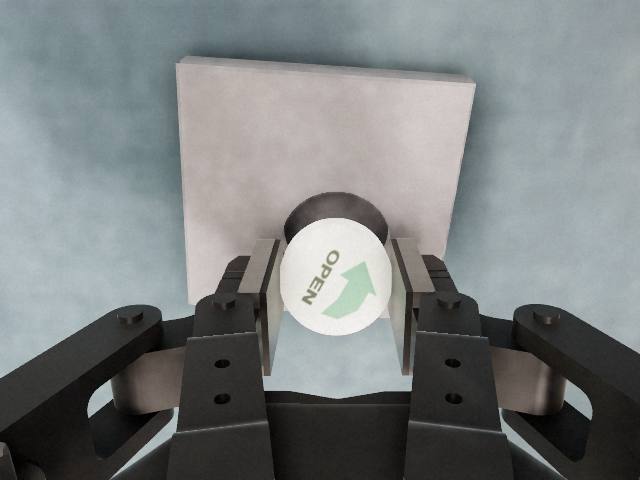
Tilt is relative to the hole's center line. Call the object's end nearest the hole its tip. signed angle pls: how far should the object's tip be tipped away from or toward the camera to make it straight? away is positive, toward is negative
-19°

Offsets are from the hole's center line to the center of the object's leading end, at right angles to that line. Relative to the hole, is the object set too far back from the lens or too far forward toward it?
Too far back from the lens, 6 mm.

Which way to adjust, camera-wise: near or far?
Near.
